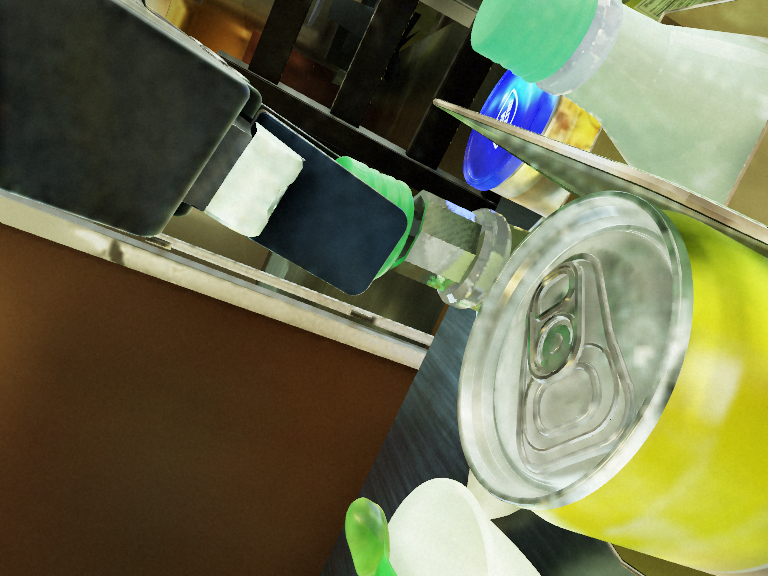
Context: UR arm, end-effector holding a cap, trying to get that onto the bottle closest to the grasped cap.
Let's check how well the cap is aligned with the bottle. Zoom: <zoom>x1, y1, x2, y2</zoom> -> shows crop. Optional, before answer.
<zoom>300, 130, 480, 310</zoom>
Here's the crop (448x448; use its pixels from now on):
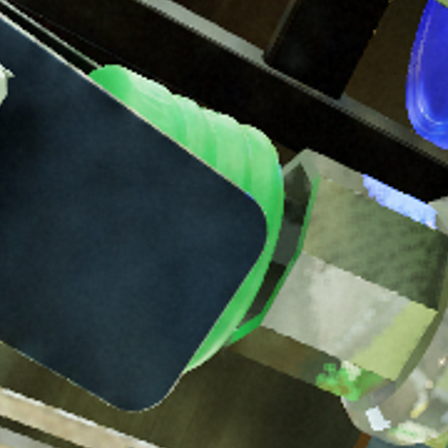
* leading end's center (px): x=217, y=260
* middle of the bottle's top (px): x=265, y=248
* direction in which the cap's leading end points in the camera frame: [0.84, 0.34, 0.42]
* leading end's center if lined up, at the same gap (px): x=236, y=235
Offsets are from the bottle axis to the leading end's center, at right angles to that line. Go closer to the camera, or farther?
Closer.
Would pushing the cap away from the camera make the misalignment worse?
Yes
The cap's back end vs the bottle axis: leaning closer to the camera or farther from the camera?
closer
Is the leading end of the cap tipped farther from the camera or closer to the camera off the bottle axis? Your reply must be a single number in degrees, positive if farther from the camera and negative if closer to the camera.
6.9
